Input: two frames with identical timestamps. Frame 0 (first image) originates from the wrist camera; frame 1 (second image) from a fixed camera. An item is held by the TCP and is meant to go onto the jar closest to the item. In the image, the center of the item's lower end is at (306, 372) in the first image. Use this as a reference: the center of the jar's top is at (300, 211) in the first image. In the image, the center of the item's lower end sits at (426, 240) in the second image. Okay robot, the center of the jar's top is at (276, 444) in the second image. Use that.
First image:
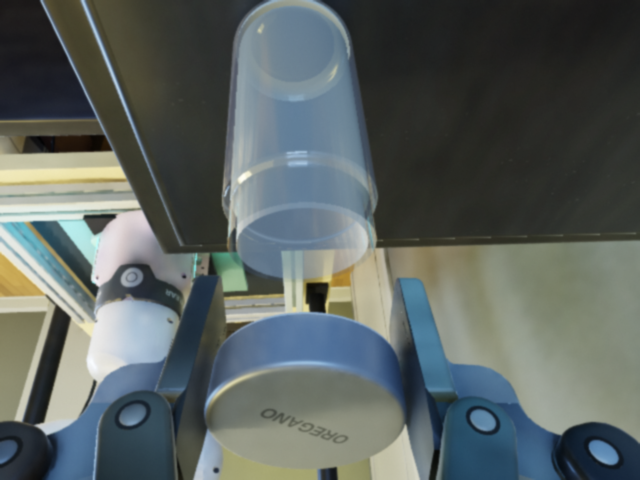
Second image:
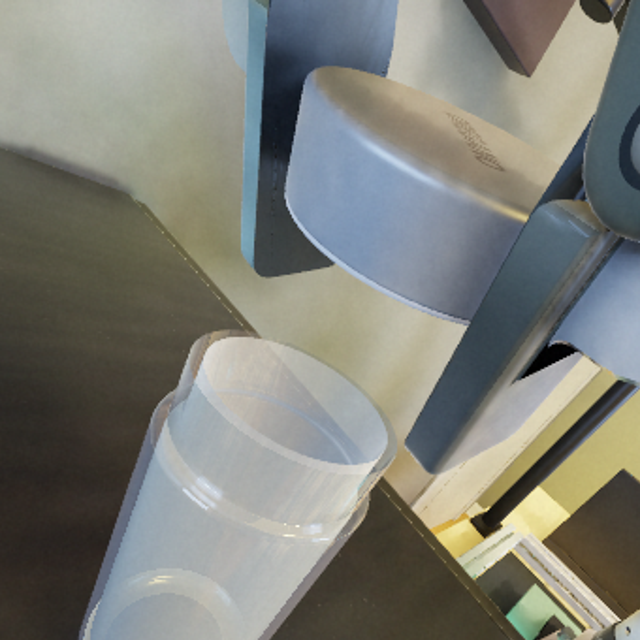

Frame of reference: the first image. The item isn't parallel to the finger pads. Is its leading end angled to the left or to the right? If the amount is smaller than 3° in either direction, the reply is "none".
none
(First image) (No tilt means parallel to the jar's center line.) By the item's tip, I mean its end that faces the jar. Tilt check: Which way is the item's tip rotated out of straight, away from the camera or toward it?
The tip is rotated 18° away from the camera.
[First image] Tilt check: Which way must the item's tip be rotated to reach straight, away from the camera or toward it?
The tip must be rotated 18° toward the camera.
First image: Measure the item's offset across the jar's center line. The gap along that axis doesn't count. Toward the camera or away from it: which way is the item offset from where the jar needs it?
Away
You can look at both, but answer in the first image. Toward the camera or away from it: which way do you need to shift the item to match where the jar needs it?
Toward
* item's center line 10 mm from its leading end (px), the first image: (306, 410)
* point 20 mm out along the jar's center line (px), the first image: (303, 273)
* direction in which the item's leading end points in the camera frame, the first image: [-0.01, -0.63, 0.77]
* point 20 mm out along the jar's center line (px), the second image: (324, 358)
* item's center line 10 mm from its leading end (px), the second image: (457, 171)
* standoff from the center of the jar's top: 43.1 mm
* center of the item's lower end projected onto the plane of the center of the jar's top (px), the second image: (306, 441)
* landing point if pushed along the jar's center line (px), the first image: (300, 227)
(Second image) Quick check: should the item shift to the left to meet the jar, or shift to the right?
It should shift to the left.
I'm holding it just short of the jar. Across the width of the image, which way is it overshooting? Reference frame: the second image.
To the right.
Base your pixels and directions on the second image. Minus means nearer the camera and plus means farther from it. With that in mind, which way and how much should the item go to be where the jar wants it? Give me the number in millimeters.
-6.3 mm
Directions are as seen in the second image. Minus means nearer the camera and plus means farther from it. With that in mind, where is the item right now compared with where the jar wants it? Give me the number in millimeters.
+6.3 mm
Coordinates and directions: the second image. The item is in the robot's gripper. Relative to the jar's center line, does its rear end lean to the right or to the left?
left
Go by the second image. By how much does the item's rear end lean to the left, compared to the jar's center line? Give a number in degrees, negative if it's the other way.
8
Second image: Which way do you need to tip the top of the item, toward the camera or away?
away
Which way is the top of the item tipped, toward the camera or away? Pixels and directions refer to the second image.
toward
